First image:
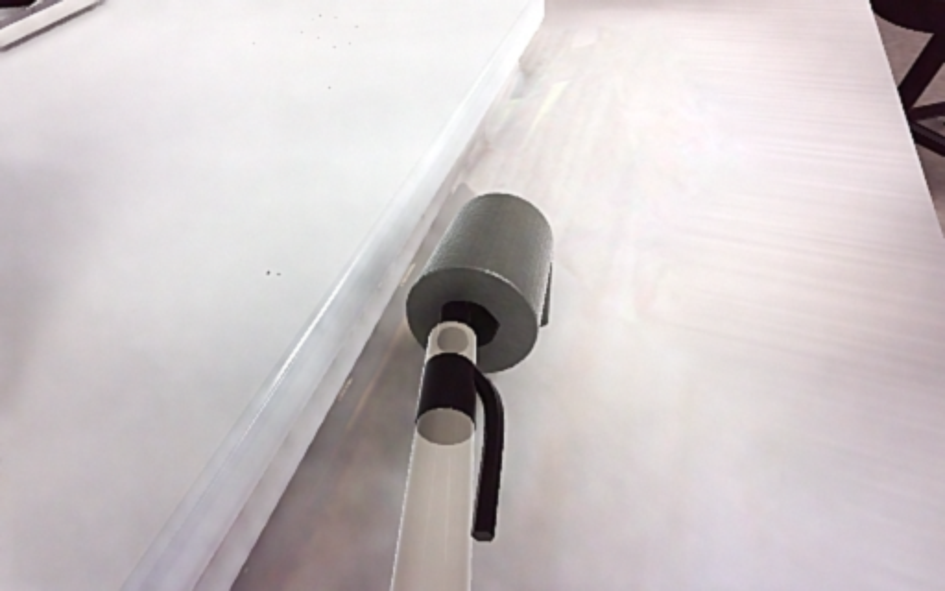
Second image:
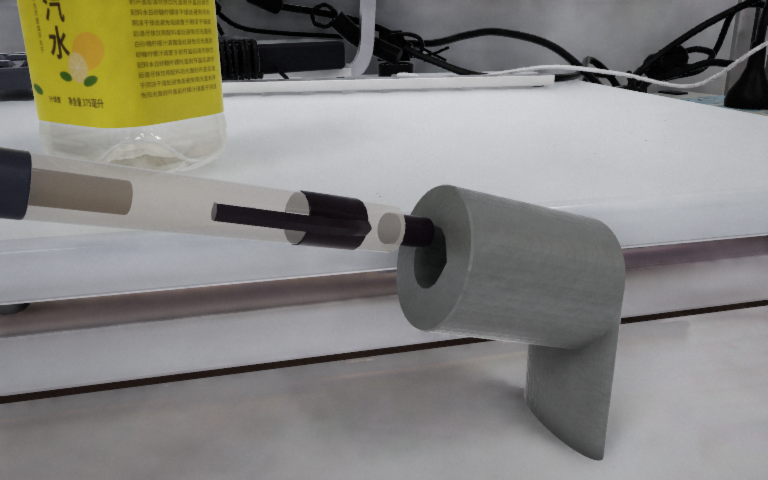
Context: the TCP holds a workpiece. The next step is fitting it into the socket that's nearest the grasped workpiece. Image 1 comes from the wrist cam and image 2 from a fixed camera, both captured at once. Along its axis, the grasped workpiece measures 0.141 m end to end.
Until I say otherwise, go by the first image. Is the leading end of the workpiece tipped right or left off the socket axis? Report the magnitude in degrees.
Left, 11°
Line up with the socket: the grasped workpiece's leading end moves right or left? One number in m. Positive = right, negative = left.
0.0045
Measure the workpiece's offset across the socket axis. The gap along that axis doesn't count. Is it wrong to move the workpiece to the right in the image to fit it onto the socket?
No
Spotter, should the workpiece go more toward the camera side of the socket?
No
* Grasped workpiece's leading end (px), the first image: (455,311)
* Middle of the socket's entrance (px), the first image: (469,324)
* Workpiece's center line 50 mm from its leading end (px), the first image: (436,515)
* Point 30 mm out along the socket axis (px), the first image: (434,419)
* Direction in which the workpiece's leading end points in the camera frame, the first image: [0.03, -0.59, 0.80]
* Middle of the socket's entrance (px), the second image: (430,257)
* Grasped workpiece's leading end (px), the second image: (425,232)
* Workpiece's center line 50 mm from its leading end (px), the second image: (219,208)
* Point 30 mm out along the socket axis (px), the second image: (306,235)
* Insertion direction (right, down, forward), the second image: [0.89, 0.16, 0.42]
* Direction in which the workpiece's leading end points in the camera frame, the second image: [0.81, 0.08, 0.59]
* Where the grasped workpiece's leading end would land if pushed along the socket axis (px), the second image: (430,233)
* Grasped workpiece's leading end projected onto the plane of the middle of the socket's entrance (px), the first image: (456,308)
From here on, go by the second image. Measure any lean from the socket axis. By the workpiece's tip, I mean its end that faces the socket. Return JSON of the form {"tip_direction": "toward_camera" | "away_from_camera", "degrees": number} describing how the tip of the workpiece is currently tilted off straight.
{"tip_direction": "away_from_camera", "degrees": 11}
